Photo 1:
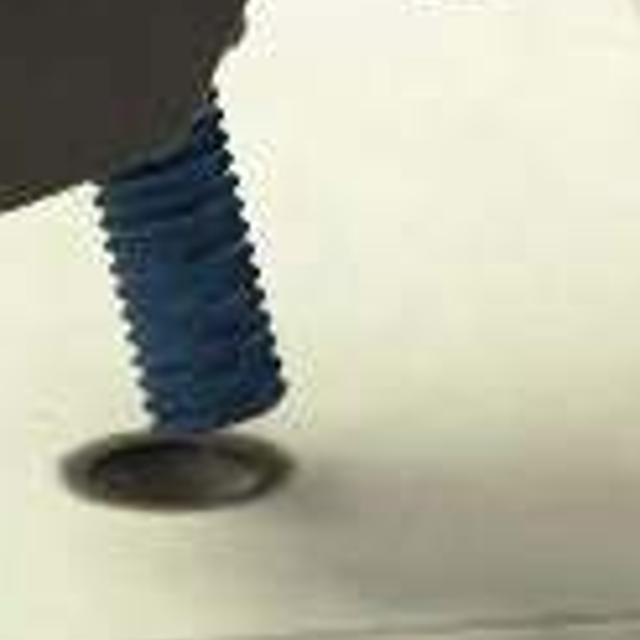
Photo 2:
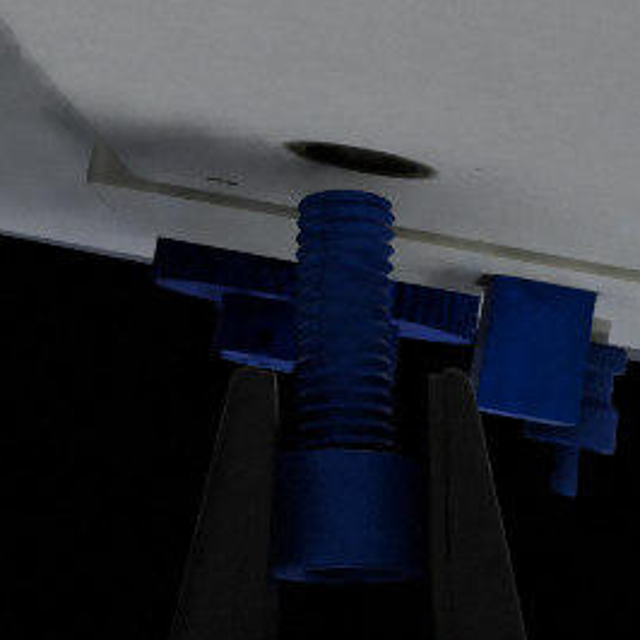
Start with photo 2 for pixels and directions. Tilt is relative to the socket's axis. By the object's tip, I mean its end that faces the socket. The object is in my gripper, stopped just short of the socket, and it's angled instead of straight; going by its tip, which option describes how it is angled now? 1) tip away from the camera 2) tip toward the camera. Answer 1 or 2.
1
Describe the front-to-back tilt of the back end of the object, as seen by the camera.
Leaning toward the camera
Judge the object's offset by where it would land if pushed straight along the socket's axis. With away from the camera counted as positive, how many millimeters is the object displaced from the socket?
2.4 mm
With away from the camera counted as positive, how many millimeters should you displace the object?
-2.4 mm
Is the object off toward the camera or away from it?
away
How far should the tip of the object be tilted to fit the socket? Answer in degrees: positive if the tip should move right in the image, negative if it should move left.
+10°
